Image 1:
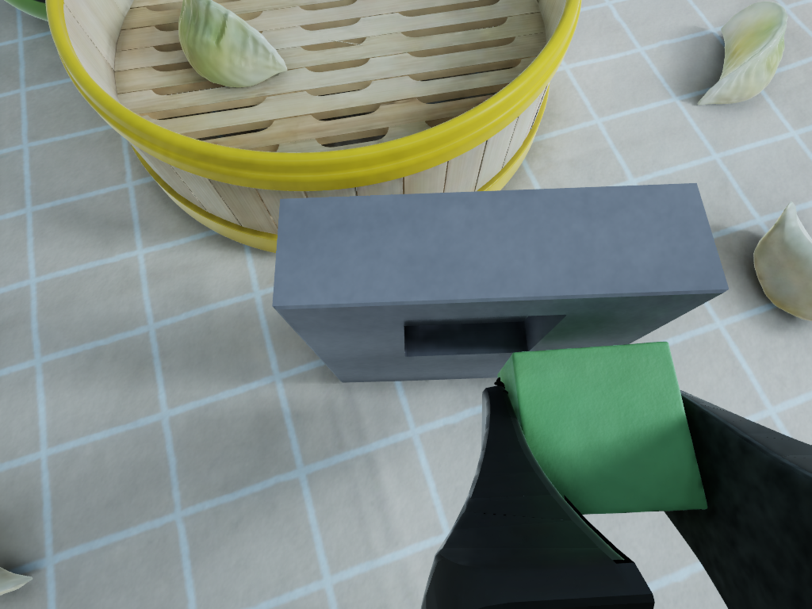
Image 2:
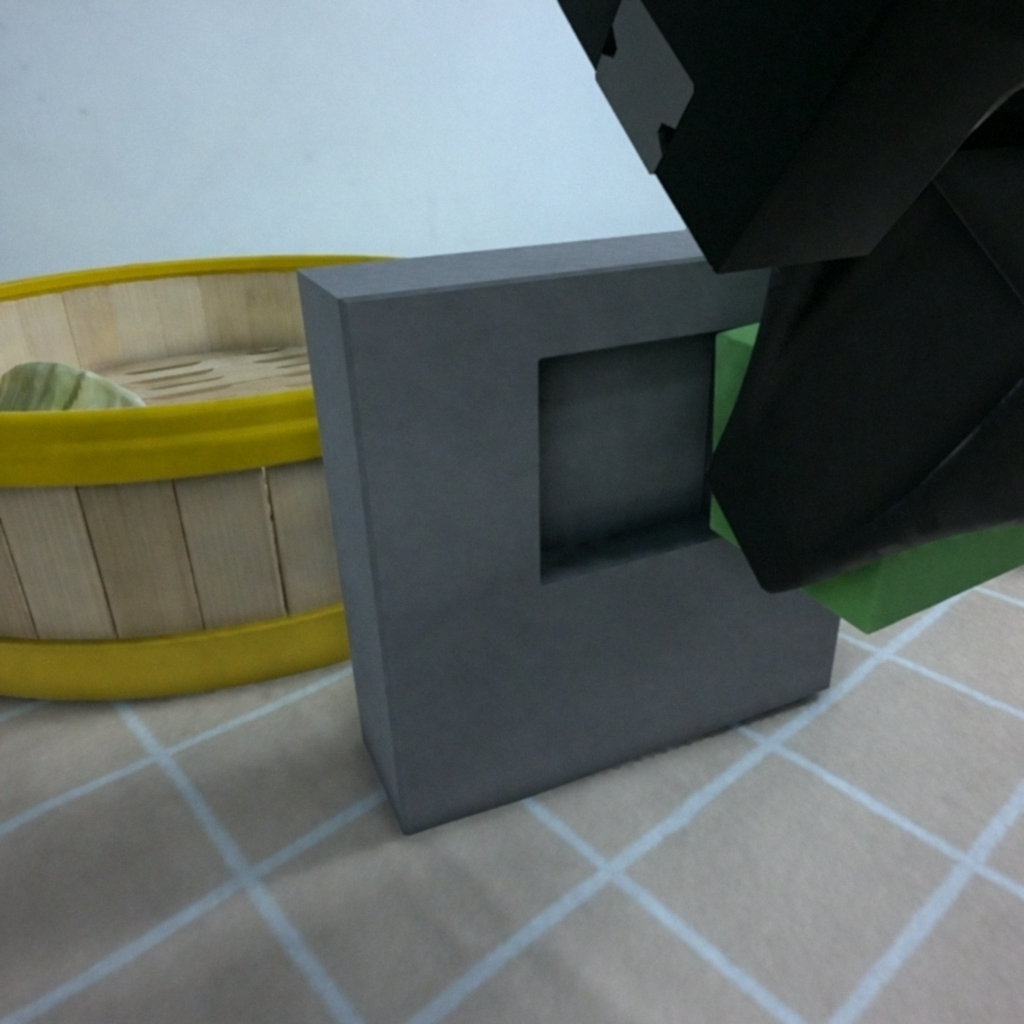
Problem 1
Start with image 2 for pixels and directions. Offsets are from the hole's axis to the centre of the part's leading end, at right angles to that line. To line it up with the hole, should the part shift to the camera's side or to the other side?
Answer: the camera's side

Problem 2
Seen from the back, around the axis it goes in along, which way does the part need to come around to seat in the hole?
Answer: Clockwise

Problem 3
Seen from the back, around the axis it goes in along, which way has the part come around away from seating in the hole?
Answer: Counterclockwise

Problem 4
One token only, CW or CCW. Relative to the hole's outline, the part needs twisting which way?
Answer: CW

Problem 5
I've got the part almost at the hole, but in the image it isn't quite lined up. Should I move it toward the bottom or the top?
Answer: bottom

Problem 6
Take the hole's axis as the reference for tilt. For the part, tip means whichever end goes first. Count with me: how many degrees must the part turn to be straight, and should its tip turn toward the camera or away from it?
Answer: 2 degrees, away from the camera.
